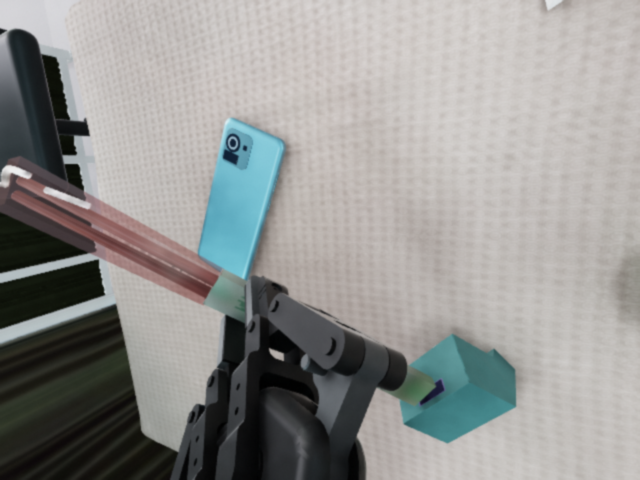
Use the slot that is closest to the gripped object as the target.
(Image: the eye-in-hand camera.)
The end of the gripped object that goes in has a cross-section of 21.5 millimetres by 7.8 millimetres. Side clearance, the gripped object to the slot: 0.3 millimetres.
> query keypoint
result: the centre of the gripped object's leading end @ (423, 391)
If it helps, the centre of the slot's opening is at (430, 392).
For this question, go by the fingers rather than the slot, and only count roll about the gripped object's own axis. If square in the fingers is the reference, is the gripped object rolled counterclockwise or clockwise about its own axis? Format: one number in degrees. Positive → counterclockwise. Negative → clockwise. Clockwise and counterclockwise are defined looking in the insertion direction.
0
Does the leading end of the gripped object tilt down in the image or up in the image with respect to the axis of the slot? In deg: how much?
down, 1 degree
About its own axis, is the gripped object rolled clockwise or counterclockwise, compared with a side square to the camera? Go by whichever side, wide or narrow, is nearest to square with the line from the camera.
clockwise
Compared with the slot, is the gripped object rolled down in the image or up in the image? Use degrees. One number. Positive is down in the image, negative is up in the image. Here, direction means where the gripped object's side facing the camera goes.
-11
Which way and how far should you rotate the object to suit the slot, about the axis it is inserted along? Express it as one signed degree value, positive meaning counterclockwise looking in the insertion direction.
-11°
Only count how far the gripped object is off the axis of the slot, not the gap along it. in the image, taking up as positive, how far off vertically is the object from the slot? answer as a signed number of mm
-1.8 mm
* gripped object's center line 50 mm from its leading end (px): (365, 363)
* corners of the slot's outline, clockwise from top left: (417, 394), (441, 378), (444, 390), (420, 405)
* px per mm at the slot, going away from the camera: 1.1
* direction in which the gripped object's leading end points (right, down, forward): [0.82, 0.49, 0.29]
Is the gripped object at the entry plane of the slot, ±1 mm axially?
no
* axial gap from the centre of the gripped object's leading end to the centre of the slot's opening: 4.5 mm
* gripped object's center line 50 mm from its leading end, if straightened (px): (365, 363)
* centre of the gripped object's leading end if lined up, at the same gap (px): (425, 390)
